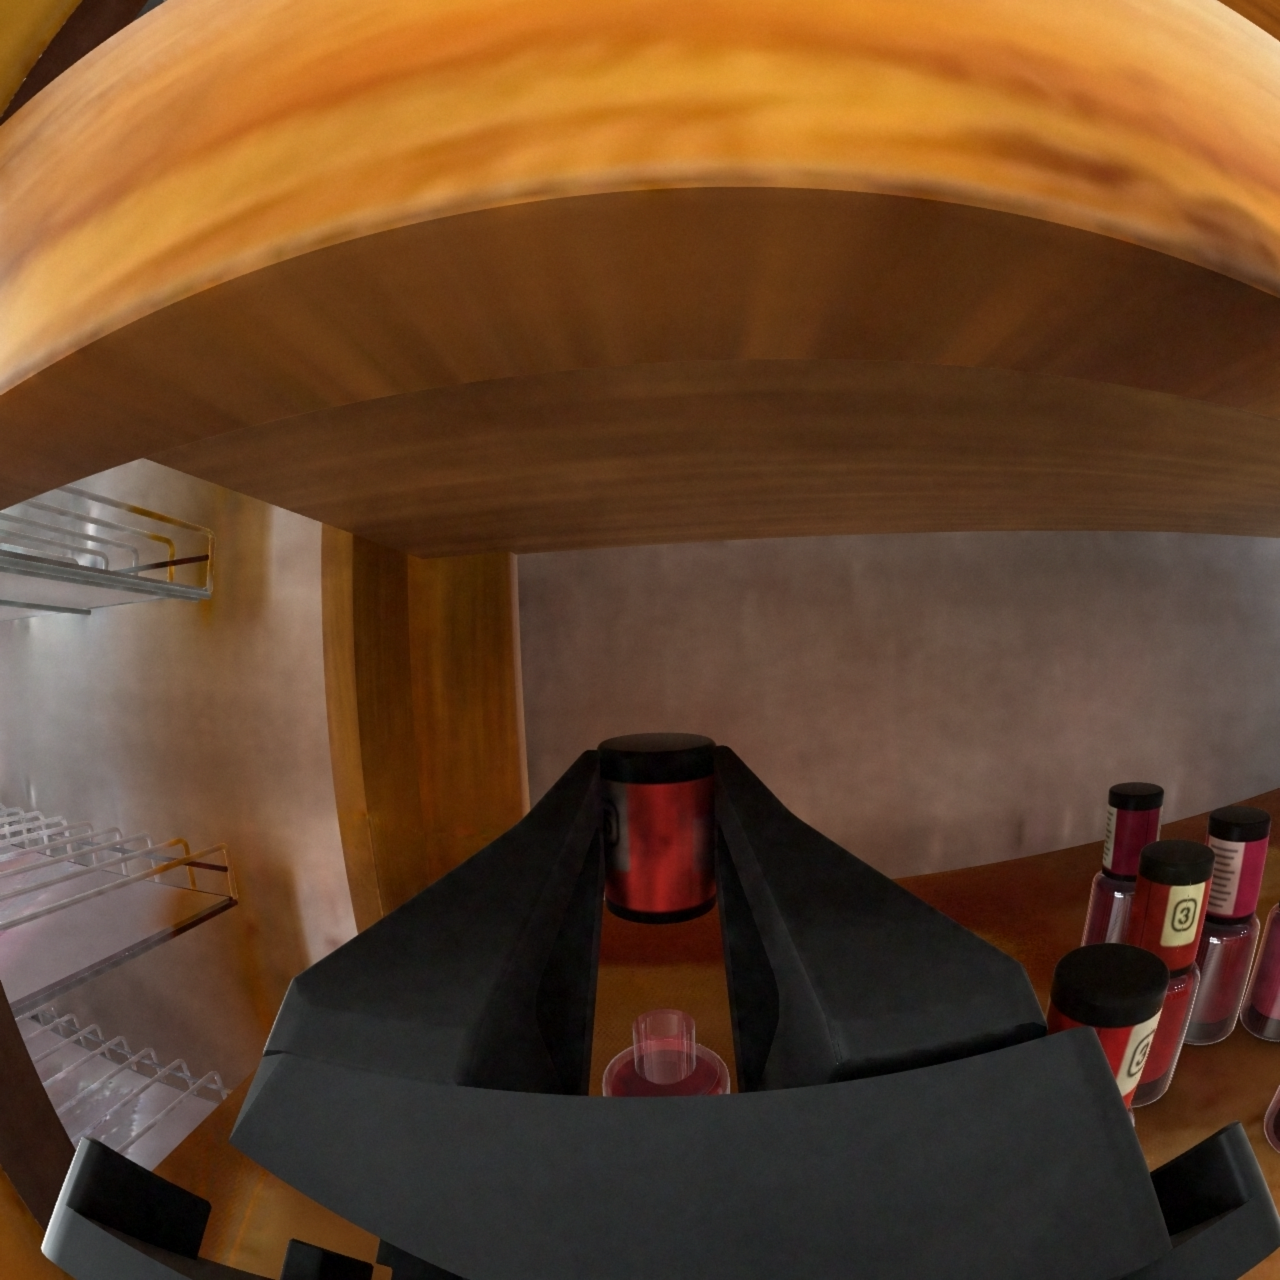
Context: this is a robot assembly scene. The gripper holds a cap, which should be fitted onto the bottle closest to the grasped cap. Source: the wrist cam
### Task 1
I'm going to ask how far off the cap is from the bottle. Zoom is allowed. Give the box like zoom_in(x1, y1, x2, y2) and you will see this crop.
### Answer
zoom_in(470, 670, 920, 1120)
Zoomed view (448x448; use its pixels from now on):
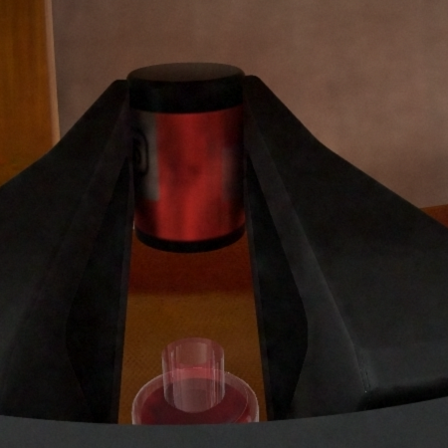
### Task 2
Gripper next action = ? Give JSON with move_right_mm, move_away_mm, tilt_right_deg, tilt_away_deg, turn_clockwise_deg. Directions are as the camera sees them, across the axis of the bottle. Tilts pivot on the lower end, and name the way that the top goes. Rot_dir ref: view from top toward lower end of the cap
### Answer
{"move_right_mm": -0.5, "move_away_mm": 0.3, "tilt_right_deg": -1, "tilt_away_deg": 2, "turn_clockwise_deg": 0}
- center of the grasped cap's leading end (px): [190, 228]
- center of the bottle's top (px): [192, 353]
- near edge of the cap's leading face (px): [191, 253]
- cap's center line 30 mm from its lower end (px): [185, 80]
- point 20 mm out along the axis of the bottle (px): [189, 273]
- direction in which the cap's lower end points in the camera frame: [0.03, 1.00, 0.01]
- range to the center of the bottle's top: 14.0 cm
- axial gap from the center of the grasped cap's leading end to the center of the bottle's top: 30.1 mm
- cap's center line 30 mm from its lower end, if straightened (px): [183, 79]
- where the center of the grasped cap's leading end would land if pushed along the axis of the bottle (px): [195, 353]
